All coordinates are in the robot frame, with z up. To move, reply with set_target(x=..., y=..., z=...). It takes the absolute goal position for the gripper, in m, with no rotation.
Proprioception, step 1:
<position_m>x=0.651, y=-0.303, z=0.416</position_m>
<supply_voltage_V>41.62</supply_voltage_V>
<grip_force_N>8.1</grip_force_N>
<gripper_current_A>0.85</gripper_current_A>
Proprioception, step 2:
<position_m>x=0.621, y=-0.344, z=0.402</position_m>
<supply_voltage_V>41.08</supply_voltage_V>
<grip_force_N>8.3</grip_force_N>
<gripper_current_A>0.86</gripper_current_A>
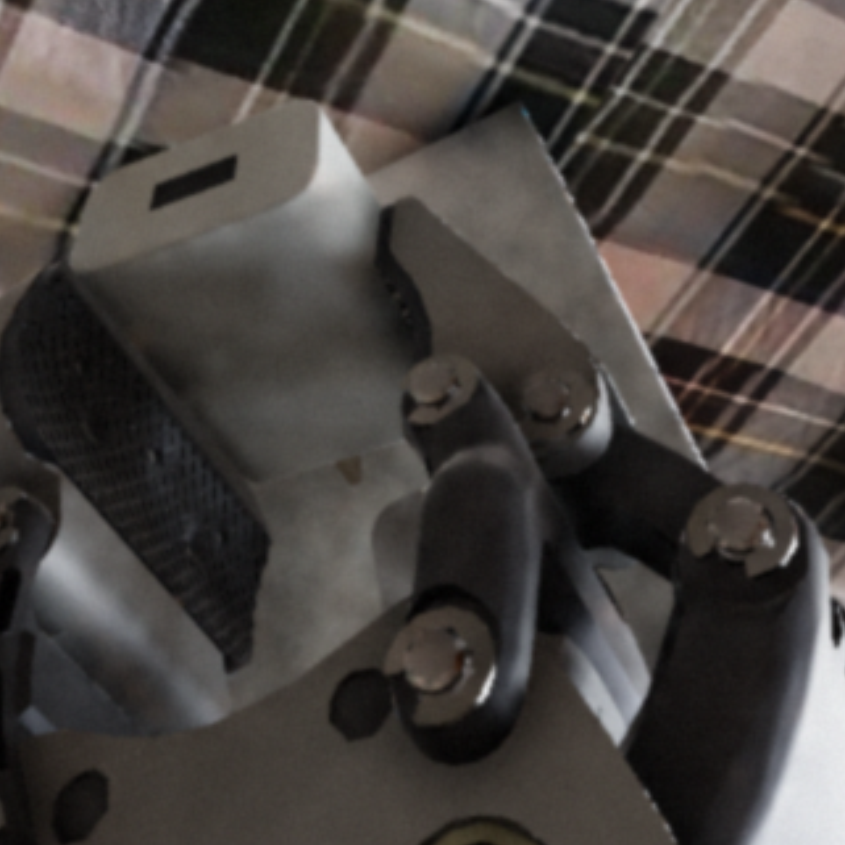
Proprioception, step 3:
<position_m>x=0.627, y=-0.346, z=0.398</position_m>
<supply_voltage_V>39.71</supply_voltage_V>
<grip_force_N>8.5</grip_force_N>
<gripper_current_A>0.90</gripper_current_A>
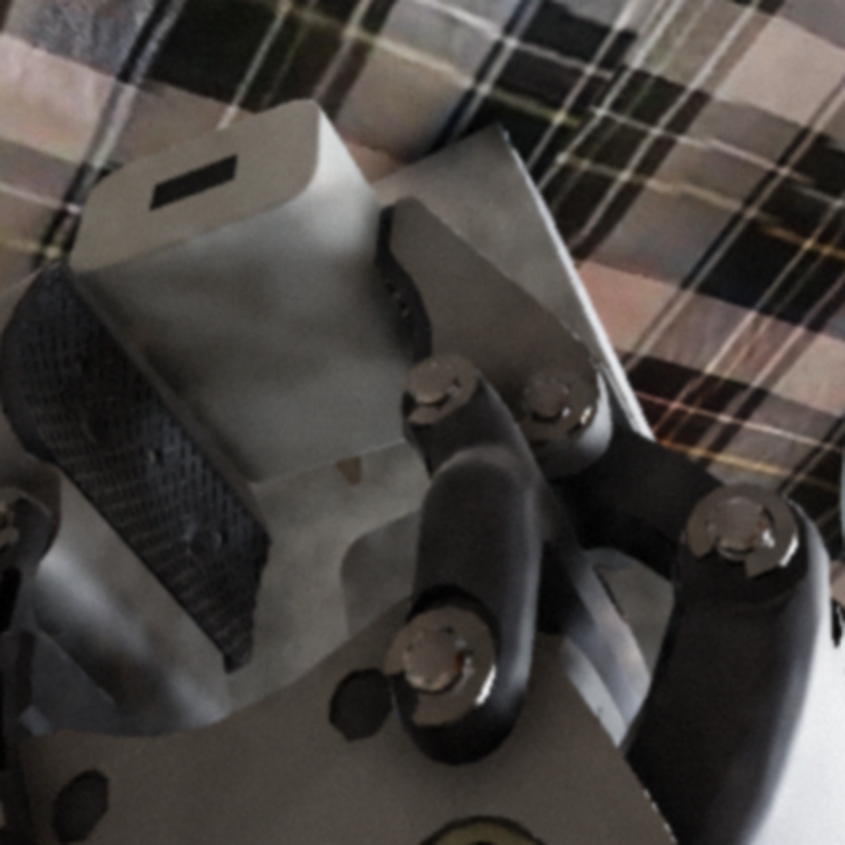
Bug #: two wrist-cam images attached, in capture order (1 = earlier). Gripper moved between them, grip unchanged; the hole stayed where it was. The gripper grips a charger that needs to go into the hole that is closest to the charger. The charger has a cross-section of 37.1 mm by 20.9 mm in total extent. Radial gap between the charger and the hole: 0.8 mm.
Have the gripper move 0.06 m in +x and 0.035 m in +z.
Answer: set_target(x=0.687, y=-0.346, z=0.433)

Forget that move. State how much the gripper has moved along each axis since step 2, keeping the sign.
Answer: x=0.006, y=-0.002, z=-0.004

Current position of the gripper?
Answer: x=0.627, y=-0.346, z=0.398
